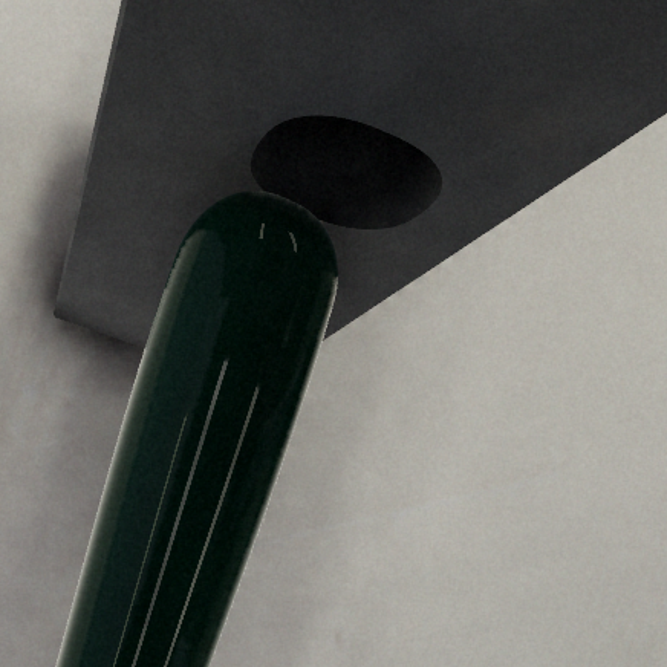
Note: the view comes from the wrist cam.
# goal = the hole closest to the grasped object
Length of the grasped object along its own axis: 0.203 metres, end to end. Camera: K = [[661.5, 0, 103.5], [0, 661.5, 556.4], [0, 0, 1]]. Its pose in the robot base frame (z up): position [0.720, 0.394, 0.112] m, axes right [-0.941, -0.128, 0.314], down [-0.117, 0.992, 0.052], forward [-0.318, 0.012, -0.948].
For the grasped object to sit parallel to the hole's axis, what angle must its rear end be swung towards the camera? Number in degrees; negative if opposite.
+3

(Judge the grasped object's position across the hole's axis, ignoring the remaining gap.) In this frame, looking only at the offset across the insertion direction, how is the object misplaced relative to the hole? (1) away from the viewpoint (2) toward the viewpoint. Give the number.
1

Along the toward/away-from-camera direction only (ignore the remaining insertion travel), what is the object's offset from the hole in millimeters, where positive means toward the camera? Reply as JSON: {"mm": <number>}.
{"mm": -1}

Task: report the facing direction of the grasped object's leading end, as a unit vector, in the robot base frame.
[-0.17, -0.98, 0.06]

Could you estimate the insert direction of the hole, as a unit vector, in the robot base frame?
[-0.15, -0.99, 0.00]

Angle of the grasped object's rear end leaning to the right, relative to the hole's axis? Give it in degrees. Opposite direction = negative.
-3

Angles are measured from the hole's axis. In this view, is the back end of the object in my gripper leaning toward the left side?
Yes

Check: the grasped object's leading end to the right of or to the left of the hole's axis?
left

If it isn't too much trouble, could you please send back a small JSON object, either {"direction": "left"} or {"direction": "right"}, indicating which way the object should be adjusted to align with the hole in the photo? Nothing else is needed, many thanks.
{"direction": "right"}

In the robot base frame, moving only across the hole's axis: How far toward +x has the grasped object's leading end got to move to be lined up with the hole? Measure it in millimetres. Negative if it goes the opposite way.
-4

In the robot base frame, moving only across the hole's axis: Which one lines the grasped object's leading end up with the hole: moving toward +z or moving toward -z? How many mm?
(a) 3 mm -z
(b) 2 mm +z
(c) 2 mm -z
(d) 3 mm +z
d

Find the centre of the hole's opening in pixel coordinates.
(342, 178)

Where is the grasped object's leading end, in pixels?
(277, 204)

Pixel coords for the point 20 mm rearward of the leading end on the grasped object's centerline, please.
(212, 408)

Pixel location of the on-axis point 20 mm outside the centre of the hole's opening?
(286, 387)

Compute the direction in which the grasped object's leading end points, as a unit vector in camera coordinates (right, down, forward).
[0.30, -0.95, -0.02]

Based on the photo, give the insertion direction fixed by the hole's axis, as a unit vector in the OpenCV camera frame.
[0.27, -0.96, 0.04]

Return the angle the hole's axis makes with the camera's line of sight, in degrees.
56 deg

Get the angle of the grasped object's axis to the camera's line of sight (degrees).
61 deg

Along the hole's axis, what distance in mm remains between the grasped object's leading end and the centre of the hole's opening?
3 mm

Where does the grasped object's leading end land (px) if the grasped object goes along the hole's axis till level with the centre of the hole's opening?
(284, 177)

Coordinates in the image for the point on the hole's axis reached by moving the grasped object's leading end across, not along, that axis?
(335, 206)
